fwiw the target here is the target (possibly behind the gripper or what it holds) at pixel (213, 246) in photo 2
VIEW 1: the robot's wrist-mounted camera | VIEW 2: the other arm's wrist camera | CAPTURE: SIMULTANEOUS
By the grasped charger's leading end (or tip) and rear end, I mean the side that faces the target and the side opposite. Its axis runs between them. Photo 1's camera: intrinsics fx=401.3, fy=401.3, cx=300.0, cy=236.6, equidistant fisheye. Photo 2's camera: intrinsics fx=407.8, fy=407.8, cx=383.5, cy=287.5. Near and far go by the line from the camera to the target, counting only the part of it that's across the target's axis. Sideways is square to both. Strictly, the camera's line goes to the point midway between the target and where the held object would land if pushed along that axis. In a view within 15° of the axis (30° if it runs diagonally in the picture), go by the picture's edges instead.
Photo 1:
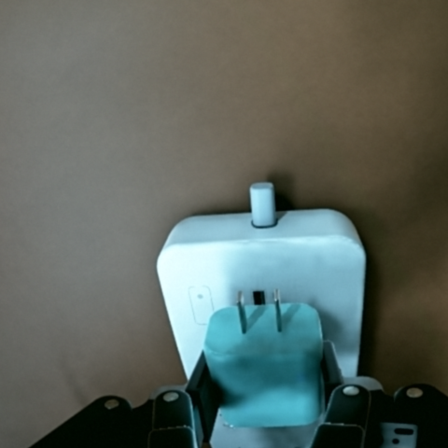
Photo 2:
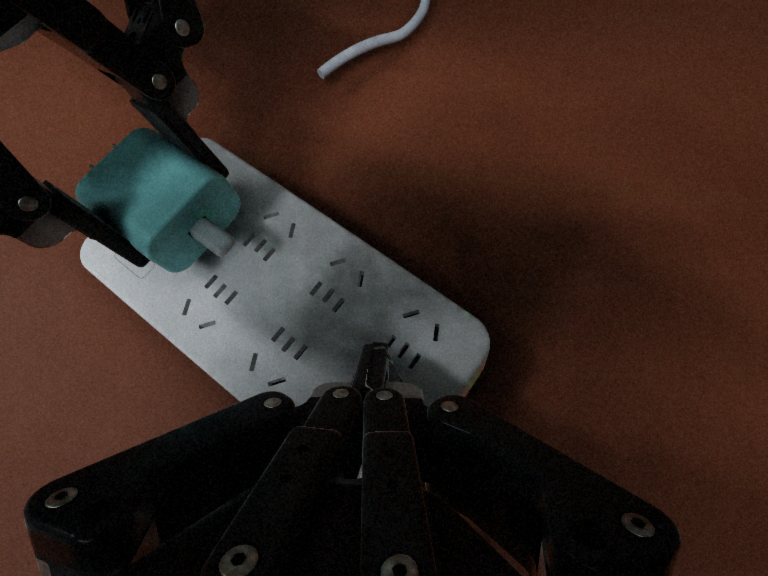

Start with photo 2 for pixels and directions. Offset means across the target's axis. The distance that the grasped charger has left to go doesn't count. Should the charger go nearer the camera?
Yes
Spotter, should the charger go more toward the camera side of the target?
Yes
